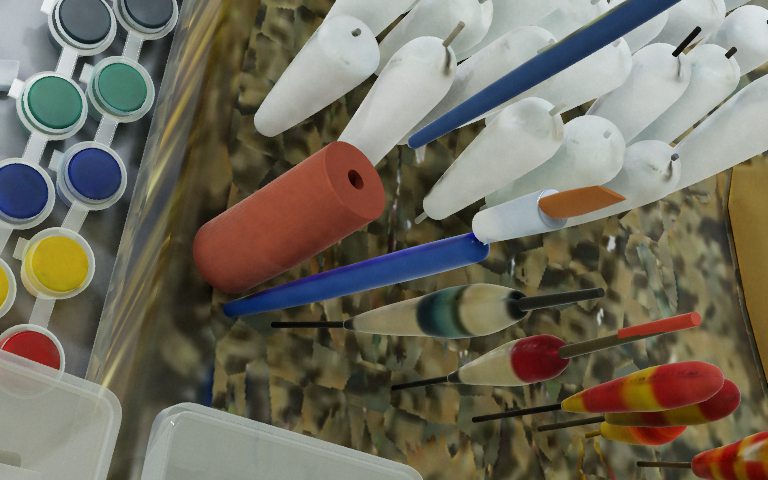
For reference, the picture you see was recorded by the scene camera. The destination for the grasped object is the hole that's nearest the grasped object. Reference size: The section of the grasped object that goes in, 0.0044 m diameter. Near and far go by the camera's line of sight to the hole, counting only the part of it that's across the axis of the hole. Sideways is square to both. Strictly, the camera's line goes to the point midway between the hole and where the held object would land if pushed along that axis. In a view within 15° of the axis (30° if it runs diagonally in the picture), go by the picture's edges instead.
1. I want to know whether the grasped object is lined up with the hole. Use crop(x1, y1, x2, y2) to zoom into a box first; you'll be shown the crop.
crop(320, 10, 520, 210)
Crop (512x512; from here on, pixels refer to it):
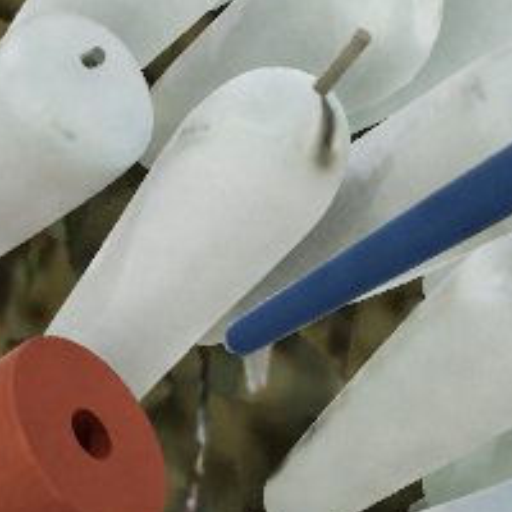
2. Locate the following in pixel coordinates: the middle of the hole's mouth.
(91, 434)
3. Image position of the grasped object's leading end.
(229, 345)
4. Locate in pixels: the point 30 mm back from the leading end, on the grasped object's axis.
(486, 191)
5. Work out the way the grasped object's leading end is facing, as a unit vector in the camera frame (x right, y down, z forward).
[-0.70, 0.38, 0.61]
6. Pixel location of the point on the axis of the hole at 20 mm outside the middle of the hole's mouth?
(254, 333)
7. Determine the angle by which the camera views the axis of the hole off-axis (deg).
58.2°
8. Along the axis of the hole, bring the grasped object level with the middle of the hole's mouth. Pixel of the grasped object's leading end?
(78, 440)
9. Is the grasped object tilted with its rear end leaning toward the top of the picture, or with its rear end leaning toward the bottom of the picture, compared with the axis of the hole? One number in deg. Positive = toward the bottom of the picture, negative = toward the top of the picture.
0.8
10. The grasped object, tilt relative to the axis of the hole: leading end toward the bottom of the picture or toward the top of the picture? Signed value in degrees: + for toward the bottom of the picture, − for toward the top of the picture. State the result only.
-0.8
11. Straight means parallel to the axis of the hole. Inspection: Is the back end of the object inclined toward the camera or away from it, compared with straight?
The back end is inclined 5.5° toward the camera.
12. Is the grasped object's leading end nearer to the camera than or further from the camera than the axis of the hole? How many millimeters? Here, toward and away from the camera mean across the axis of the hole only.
nearer, 2.5 mm
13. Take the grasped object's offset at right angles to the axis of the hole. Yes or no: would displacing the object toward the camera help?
No
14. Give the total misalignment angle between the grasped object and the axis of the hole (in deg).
5.5°
